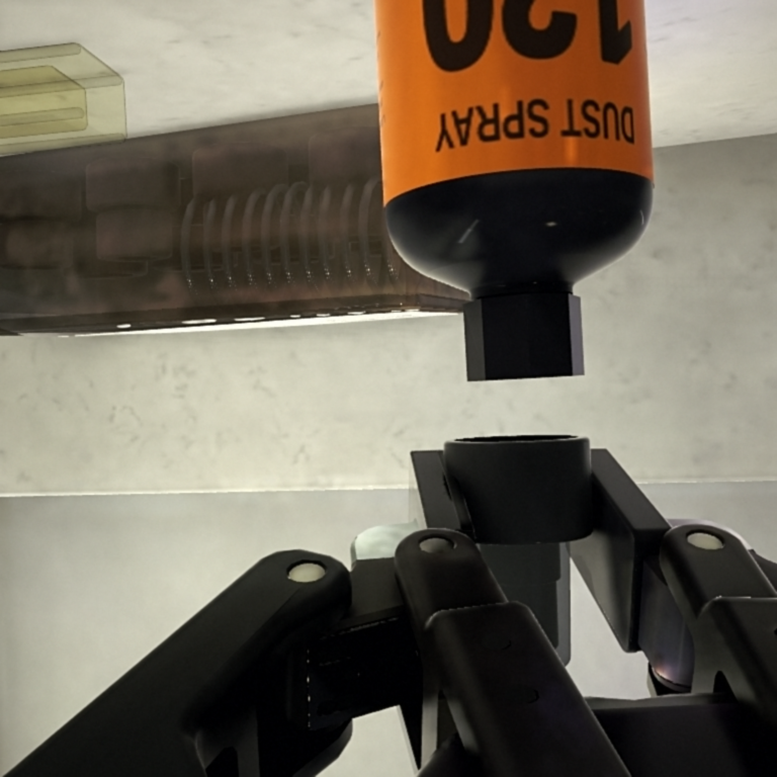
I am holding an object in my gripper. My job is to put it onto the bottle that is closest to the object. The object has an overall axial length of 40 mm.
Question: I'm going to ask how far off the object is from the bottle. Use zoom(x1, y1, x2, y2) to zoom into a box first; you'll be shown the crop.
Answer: zoom(310, 360, 650, 700)
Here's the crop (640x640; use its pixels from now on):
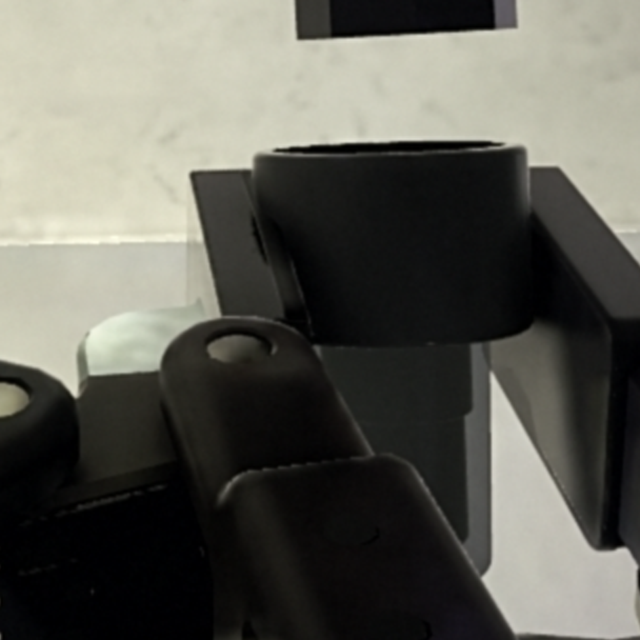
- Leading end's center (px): (388, 147)
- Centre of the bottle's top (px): (405, 34)
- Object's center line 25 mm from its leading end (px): (397, 410)
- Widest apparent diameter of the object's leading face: 276 px
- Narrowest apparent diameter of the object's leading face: 14 px
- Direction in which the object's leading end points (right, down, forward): [-0.04, -1.00, 0.01]
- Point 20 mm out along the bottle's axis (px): (416, 244)
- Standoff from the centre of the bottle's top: 11 mm
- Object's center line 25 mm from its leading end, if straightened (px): (402, 408)
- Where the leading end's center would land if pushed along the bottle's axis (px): (381, 35)
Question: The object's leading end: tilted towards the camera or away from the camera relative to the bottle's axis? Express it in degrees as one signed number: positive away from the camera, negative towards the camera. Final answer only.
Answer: 1.3
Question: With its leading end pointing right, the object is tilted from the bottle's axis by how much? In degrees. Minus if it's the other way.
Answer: 0.9
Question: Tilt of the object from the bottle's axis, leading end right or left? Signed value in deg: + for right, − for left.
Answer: 0.9
